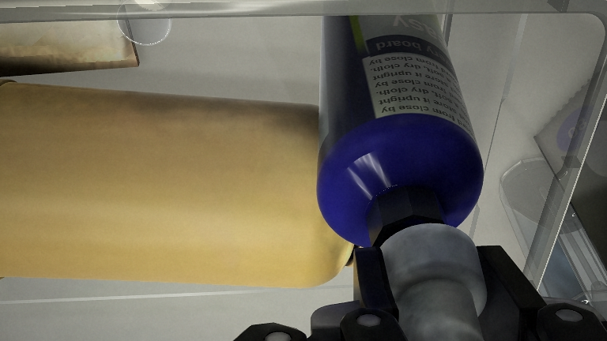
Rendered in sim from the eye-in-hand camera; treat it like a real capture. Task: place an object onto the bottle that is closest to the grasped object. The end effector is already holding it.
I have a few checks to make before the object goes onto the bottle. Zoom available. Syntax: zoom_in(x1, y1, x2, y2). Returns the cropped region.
zoom_in(330, 141, 530, 341)
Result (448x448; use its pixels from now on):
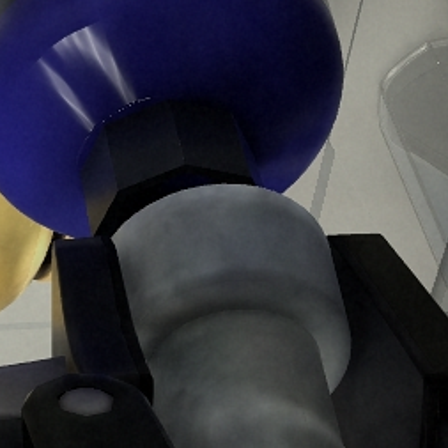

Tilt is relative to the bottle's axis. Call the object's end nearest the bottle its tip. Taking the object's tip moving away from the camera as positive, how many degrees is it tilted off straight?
5°

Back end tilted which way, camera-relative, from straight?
Toward the camera.

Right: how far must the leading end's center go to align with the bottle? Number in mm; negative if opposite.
-2.1
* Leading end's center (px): (212, 270)
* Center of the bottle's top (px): (183, 229)
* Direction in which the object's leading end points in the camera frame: [-0.02, -0.57, 0.82]
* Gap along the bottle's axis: 7.3 mm
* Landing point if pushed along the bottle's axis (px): (200, 226)
